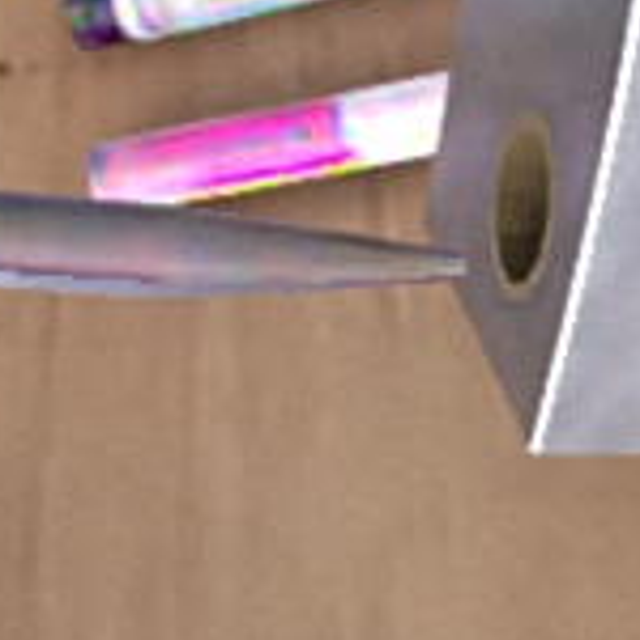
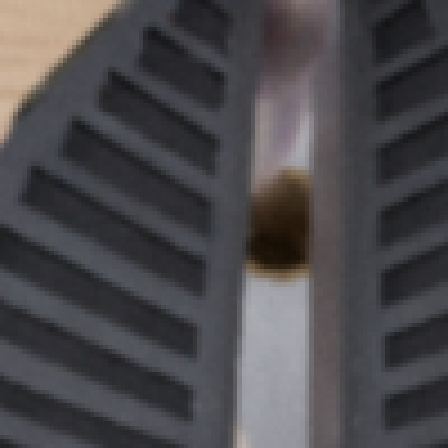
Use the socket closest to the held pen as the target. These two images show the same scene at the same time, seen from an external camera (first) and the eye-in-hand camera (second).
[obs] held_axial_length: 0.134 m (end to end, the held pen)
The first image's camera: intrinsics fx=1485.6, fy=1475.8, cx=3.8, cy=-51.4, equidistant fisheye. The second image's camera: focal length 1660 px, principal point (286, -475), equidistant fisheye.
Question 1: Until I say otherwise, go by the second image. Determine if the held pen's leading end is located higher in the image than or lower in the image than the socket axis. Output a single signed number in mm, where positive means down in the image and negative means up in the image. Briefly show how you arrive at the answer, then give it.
Leading end at (256, 185), socket at (279, 223)
Gap along the axis ≈ 4.1 mm
Pushed straight in, it lands at (254, 193)
Its miss has a component of 29.4 px up in the image
Scale that way ≈ 8.08 px/mm
Offset = 29.4 / 8.08 = 3.6 mm
Answer: -3.6
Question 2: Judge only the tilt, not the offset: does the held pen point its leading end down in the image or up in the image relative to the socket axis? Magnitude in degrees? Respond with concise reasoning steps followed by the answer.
Leading end at (256, 185)
50 mm back along its center line: (286, 49)
If it were straight, that would be at (284, 49)
The difference has a component of 0.5 px up in the image
At about 10.59 px/mm, that's 0.5 / 10.59 = 0.0 mm
Its back end leans asin(0.0 / 50) = 0° that way
Answer: 0°
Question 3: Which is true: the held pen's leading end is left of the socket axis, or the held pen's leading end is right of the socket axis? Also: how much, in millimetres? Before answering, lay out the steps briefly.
Leading end at (256, 185), socket at (279, 223)
Gap along the axis ≈ 4.1 mm
Pushed straight in, it lands at (254, 193)
Its miss has a component of 25.4 px left
Scale that way ≈ 8.52 px/mm
Offset = 25.4 / 8.52 = 3.0 mm
Answer: 3.0 mm left
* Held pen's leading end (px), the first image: (461, 266)
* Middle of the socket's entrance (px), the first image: (521, 204)
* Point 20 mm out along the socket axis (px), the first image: (253, 189)
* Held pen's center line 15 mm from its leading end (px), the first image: (259, 255)
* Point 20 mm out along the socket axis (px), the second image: (291, 182)
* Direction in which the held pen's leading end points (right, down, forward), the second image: [-0.07, 0.60, 0.80]
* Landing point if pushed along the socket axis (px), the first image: (514, 268)
